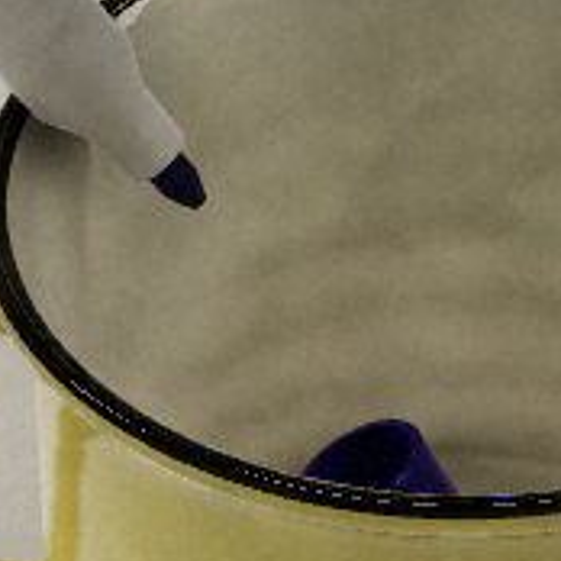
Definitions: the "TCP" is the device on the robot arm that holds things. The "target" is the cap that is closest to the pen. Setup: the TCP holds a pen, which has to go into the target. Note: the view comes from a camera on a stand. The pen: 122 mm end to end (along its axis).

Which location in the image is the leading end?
(201, 205)
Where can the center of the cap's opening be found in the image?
(356, 468)
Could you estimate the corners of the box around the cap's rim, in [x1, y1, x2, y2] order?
[302, 425, 411, 511]
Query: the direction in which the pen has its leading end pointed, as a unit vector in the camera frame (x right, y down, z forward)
[0.61, 0.63, 0.47]
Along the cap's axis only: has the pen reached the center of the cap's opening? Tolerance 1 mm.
no
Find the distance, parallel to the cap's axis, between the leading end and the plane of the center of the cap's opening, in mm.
34.6 mm
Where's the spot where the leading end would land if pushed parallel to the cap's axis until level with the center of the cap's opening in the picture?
(362, 448)
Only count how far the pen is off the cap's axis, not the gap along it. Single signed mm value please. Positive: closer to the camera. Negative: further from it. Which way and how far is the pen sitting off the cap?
-2.8
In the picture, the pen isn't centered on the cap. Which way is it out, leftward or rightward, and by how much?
Rightward, 1.7 mm
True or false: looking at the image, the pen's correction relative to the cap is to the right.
False
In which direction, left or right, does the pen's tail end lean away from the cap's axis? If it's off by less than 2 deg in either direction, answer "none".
left
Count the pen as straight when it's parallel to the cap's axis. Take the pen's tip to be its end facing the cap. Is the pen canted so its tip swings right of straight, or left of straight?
Right
